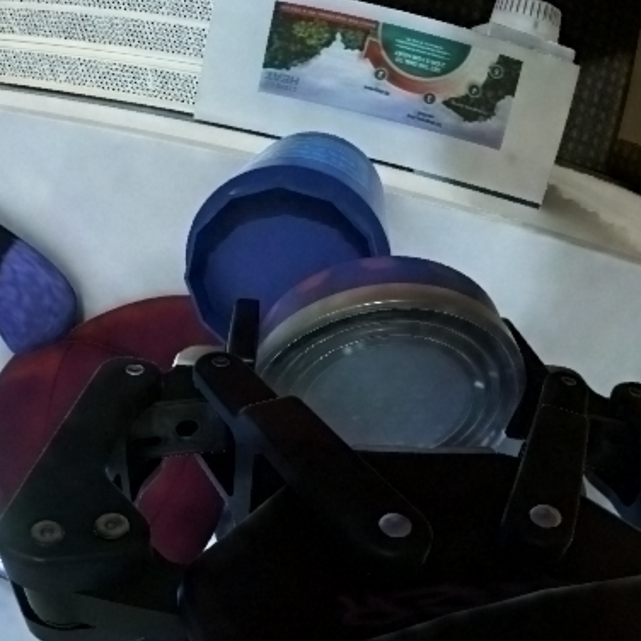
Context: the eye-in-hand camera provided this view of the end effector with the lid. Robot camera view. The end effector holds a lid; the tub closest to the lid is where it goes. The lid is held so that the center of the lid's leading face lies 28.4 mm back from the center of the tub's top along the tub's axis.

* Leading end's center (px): (380,365)
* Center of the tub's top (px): (279,282)
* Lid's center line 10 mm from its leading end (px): (383,390)
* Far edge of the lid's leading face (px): (354,444)
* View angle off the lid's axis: 44°
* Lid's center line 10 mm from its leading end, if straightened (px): (380,384)
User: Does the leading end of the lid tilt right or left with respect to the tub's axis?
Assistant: Left
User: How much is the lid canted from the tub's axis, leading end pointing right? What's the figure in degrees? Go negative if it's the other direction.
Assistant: -8
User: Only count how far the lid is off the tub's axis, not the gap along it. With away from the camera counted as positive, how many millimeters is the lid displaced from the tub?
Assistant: 8.0 mm
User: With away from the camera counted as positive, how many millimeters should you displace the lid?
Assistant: -8.0 mm
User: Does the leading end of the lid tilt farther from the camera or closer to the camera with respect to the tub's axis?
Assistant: Closer
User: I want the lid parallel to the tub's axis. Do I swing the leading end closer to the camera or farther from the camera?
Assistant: Farther
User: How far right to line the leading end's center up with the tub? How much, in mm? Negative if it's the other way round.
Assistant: -34.3
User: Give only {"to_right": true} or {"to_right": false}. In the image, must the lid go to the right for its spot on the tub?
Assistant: {"to_right": false}
